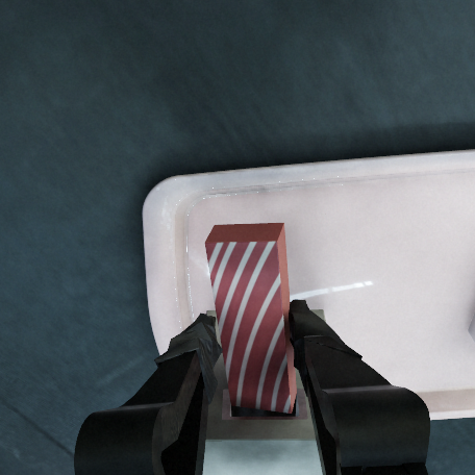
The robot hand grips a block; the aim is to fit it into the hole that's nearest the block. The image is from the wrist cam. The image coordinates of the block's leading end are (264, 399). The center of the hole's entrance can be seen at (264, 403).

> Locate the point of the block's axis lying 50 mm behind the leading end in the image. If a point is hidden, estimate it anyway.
(250, 298)

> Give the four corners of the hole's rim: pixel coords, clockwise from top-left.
(230, 391), (296, 391), (299, 416), (229, 416)

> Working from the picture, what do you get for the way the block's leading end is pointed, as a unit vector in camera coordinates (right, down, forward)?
[0.12, 0.84, 0.53]

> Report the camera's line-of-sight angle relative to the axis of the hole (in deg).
45.7 deg

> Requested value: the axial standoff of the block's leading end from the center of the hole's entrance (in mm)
1.9 mm

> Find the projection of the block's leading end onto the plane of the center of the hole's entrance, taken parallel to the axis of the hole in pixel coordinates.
(264, 403)

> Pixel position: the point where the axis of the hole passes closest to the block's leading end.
(264, 400)

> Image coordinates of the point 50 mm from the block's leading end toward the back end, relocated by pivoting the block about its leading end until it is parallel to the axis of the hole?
(265, 294)

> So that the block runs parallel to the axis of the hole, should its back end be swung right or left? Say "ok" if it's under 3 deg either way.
Right

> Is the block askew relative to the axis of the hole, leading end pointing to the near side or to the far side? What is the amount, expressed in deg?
Far side, 2.4 deg

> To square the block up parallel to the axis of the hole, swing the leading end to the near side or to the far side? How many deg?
Near side, 2.4 deg

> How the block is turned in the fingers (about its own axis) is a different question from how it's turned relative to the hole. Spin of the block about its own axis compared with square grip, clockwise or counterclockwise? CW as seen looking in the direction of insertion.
Clockwise

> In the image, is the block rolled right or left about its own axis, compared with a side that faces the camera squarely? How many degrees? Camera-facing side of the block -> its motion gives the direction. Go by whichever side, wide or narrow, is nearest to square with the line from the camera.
Left, 19.3 deg

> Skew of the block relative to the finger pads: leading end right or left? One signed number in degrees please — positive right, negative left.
0.6

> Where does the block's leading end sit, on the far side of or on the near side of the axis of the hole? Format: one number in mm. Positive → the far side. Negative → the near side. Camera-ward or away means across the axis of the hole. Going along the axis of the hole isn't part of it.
0.4

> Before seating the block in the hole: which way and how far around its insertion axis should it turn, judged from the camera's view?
counterclockwise 15.4°

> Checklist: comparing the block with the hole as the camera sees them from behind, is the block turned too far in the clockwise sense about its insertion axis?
Yes
